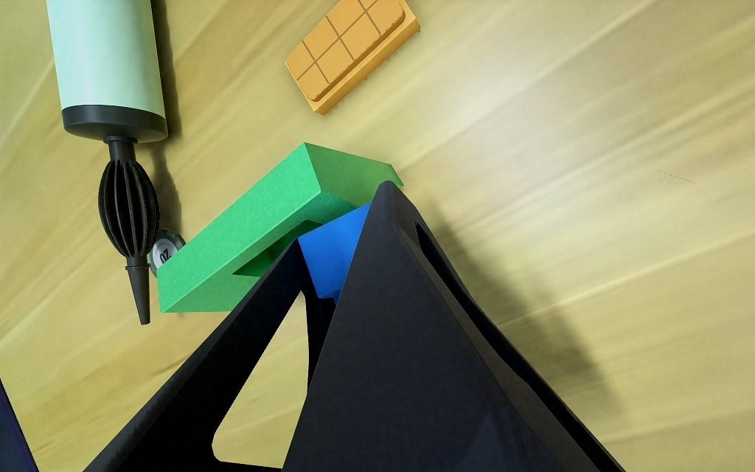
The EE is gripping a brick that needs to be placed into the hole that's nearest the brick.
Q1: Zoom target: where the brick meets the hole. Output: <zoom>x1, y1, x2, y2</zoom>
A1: <zoom>130, 20, 490, 380</zoom>
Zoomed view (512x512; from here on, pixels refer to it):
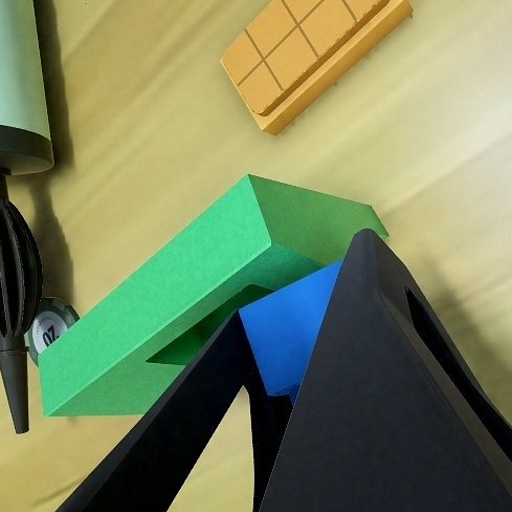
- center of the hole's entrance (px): (227, 331)

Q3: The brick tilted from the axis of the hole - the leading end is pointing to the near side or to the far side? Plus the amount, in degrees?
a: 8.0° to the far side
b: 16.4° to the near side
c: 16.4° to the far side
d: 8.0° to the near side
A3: d
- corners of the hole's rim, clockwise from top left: (143, 362), (250, 283), (308, 301), (209, 367)
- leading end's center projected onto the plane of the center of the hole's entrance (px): (311, 274)
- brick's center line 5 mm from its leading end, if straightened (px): (322, 305)

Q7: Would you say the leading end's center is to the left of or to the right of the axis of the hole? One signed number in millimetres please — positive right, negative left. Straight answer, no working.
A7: 22.2

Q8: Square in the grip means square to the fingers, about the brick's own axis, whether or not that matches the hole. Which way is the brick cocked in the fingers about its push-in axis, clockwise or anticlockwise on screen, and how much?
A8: clockwise, 15.0°

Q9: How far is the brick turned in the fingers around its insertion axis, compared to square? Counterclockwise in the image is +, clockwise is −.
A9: -15.0°

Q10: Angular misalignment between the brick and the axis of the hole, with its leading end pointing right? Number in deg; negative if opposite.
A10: -1.7

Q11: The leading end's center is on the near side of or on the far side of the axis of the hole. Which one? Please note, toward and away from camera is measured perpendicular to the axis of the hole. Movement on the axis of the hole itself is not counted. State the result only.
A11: near side

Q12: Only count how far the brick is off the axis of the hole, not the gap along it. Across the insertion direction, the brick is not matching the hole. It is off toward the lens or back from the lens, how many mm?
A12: Toward the lens, 14.5 mm.

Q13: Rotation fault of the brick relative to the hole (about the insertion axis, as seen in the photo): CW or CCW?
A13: CW

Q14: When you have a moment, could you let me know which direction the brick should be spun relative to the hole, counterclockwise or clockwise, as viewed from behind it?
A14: Counterclockwise
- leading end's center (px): (315, 285)
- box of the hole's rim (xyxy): [143, 283, 308, 367]
